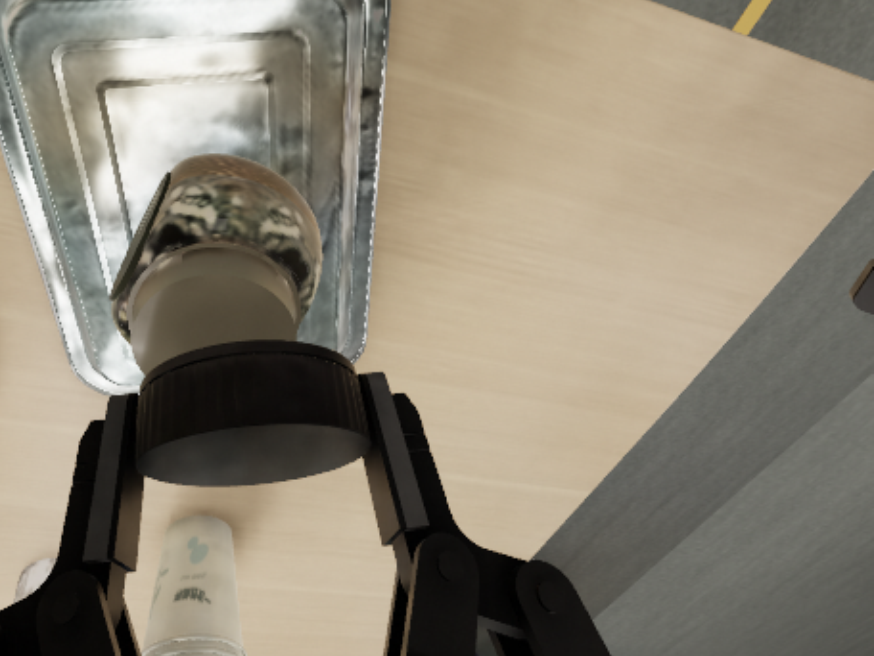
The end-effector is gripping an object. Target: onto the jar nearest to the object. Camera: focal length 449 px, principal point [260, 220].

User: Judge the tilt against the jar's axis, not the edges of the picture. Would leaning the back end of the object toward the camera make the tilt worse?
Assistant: No
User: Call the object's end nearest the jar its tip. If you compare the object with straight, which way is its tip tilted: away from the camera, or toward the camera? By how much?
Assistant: Toward the camera, 23 degrees
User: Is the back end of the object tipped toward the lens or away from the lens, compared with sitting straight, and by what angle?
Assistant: Away from the lens, 23°
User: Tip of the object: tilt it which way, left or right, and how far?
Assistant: 2° to the right
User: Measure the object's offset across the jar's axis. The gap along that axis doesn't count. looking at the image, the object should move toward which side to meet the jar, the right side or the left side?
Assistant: the left side
